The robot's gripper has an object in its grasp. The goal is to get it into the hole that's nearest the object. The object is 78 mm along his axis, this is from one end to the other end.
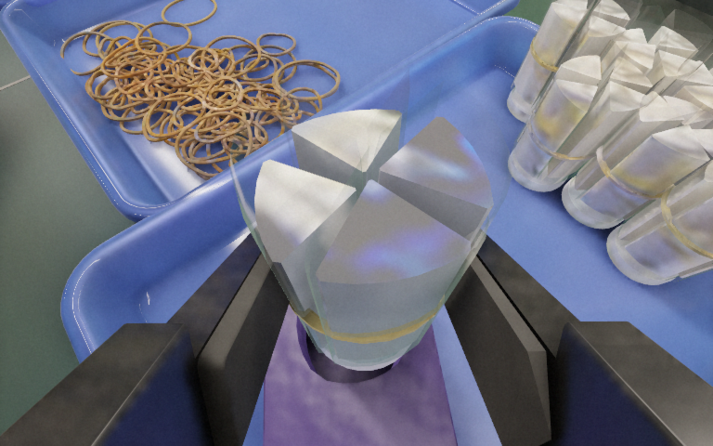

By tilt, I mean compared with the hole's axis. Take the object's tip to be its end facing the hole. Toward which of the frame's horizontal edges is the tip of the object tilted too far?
Toward the bottom edge
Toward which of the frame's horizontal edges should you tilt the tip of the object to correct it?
Toward the top edge
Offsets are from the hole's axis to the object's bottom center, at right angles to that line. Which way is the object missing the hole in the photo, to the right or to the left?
It's missing it to the right.
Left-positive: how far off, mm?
-3.9 mm
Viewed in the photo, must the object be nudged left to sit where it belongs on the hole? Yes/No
Yes
